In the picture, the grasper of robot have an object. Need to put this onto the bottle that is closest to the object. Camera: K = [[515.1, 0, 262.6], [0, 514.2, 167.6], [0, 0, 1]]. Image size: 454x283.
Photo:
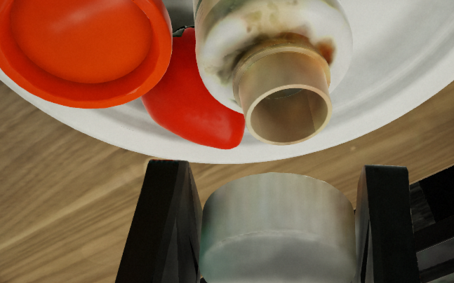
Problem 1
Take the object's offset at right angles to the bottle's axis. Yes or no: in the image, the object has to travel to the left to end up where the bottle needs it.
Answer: No
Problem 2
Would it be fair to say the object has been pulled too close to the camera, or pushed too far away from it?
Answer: pulled
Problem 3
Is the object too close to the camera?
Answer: Yes.
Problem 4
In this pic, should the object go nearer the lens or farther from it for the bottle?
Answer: Farther
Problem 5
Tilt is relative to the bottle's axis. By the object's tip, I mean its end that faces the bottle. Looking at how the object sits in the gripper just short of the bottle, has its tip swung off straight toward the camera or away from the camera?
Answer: Its tip has swung 2° away from the camera.
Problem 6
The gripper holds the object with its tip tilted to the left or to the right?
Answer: The tip is tilted to the right.
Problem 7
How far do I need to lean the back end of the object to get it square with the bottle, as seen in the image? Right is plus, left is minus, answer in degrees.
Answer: 10°
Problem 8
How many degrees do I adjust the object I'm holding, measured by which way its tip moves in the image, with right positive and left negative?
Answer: -10°
